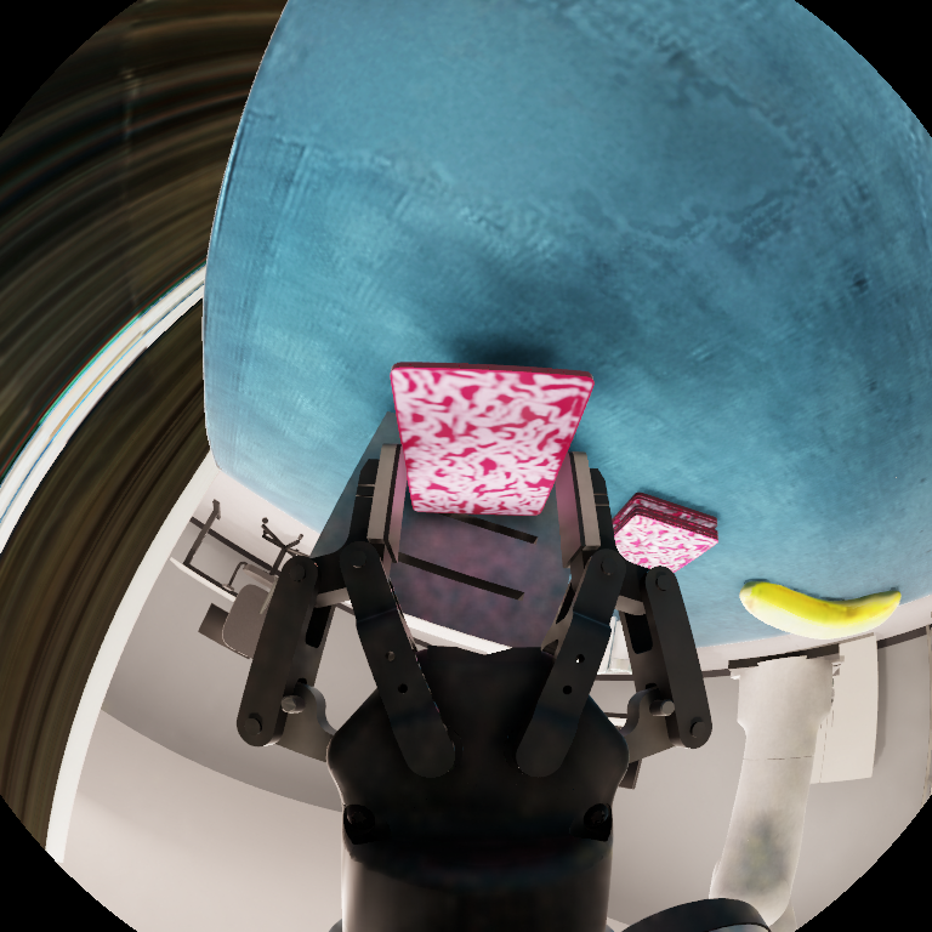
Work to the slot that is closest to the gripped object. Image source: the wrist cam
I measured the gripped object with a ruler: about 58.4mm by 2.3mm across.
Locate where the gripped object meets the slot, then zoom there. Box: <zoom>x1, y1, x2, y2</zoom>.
<zoom>360, 320, 610, 570</zoom>
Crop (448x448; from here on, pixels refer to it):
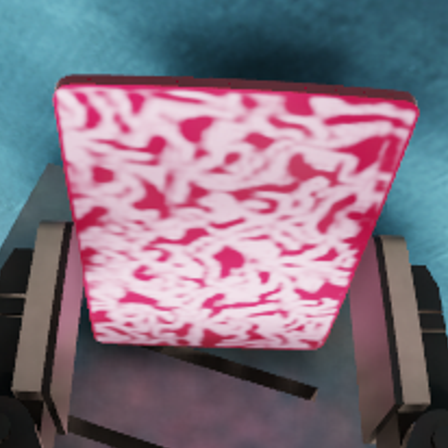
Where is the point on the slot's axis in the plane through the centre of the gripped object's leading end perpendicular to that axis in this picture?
(209, 352)
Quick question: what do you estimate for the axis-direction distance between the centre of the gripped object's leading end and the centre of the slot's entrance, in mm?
4.6 mm
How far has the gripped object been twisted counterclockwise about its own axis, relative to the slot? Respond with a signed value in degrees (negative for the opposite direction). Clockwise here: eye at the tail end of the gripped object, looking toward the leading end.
16
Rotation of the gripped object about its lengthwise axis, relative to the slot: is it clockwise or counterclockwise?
counterclockwise
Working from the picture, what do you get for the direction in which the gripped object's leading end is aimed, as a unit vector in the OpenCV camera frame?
[-0.03, 0.54, 0.84]
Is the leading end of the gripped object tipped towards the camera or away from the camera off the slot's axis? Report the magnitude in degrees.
away, 2 deg
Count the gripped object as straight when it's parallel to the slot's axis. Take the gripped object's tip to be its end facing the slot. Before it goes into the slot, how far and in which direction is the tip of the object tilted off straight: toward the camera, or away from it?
2° away from the camera
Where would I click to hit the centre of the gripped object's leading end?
(209, 343)
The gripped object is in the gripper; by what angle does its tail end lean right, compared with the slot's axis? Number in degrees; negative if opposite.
-4
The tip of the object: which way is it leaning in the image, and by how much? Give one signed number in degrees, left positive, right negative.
-4°
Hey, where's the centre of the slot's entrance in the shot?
(206, 360)
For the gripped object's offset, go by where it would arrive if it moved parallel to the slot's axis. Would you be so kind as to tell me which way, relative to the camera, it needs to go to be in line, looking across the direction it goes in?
Toward the camera
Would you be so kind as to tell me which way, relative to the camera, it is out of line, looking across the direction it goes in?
Away from the camera
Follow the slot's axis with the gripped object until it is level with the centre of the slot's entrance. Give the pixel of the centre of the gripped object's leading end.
(206, 351)
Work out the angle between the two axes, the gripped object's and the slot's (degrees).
5 deg
